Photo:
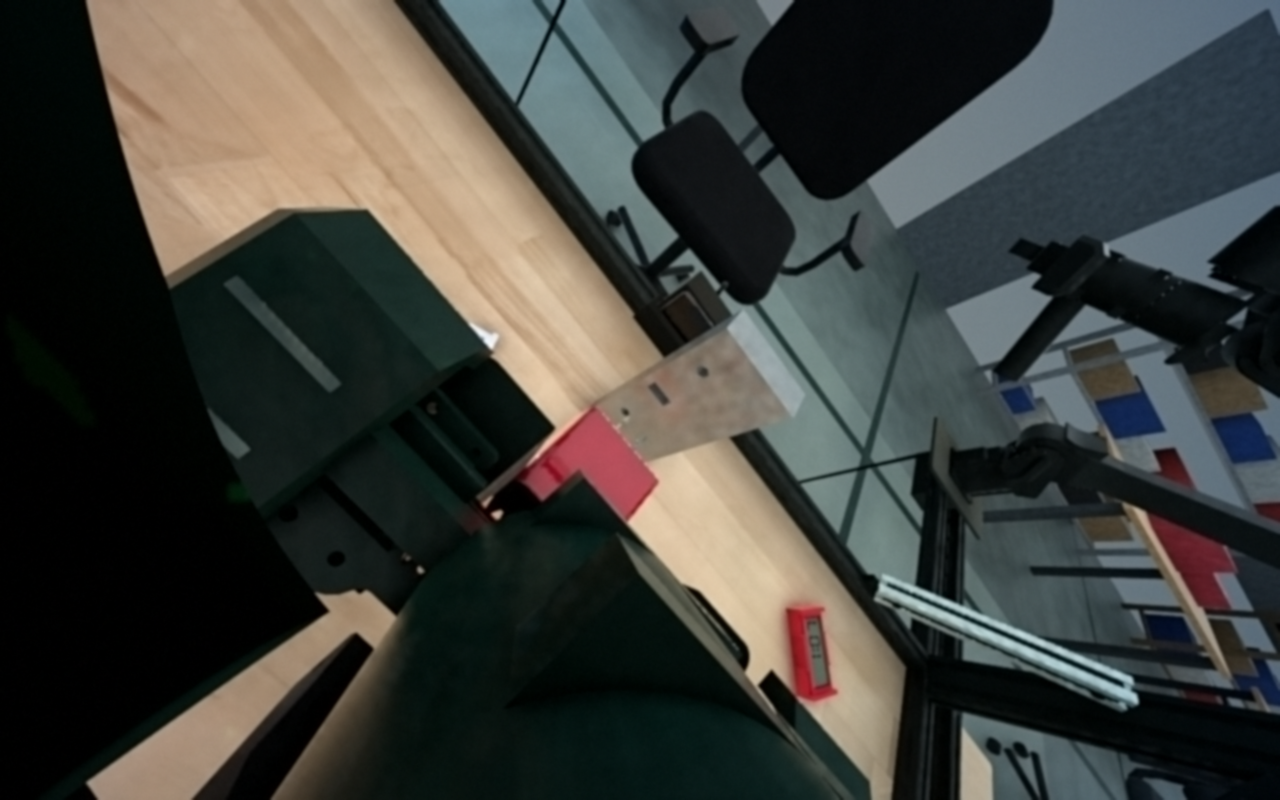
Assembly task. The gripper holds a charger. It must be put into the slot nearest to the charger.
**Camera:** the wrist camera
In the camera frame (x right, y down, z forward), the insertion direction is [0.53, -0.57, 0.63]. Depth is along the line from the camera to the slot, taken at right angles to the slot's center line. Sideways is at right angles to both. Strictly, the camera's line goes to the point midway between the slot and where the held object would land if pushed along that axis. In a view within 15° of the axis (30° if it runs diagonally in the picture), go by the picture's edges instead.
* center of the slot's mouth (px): (659, 394)
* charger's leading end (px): (636, 427)
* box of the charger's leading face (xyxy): [624, 415, 647, 438]
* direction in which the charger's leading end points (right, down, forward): [0.59, -0.60, 0.54]
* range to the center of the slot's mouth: 21.7 cm
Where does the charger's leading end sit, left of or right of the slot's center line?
right
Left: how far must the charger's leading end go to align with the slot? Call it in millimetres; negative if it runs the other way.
2.6
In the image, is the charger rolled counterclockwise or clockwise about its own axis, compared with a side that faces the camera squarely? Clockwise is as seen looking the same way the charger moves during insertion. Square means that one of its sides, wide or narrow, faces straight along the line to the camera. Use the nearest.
clockwise
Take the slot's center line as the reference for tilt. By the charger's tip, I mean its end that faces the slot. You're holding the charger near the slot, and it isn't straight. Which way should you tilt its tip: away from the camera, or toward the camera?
away
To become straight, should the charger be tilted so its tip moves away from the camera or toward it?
It should be tilted so its tip moves away from the camera.
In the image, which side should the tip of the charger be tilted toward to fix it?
Left
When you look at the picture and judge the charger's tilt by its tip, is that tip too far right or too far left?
The tip is too far right.
